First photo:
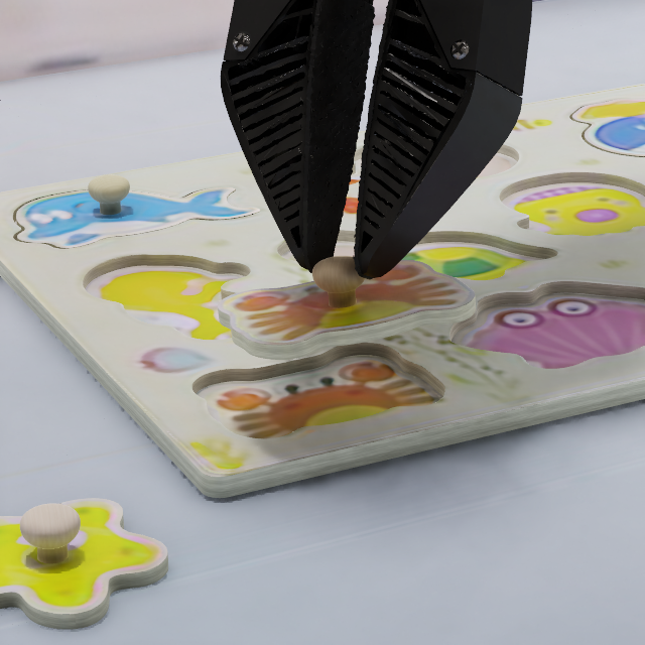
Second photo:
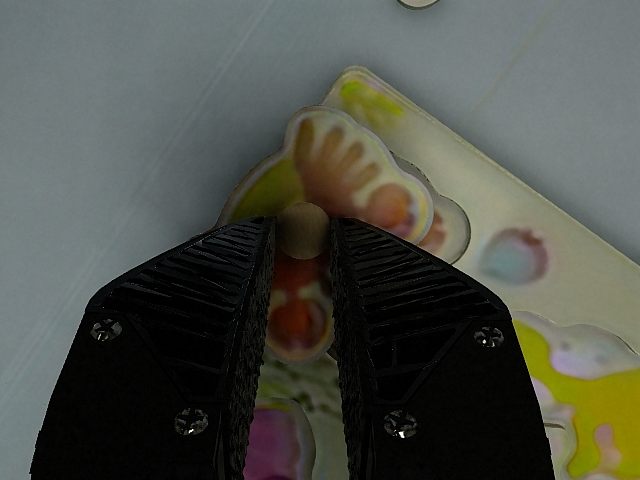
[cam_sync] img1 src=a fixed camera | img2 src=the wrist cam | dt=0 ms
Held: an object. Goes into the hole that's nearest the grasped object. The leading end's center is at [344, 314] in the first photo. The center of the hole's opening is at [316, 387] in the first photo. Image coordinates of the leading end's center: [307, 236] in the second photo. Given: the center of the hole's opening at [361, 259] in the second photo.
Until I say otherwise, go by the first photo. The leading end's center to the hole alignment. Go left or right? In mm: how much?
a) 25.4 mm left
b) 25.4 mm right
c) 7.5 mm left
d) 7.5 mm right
c
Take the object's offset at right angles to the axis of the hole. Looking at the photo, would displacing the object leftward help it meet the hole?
Yes
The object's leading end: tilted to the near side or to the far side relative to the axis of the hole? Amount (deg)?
Near side, 3°
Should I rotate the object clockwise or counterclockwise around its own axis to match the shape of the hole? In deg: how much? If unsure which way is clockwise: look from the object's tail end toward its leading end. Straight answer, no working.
Counterclockwise, 3°
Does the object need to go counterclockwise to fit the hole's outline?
Yes
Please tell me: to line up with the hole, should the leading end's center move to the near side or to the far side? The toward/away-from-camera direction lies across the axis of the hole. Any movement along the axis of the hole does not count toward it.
Far side
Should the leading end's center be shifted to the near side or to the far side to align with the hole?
Far side
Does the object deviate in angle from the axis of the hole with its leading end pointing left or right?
Right
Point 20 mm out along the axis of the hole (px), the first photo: [314, 315]
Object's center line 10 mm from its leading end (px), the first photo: [340, 275]
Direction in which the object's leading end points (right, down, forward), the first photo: [0.10, 0.94, 0.33]
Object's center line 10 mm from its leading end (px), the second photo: [308, 239]
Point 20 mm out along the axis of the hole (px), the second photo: [360, 267]
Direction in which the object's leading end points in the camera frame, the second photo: [-0.03, -0.08, 1.00]
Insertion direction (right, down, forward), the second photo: [0.06, -0.07, 1.00]
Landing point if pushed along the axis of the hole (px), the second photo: [314, 231]
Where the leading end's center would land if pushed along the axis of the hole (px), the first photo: [346, 409]
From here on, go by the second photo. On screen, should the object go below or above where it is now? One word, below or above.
below
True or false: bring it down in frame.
True
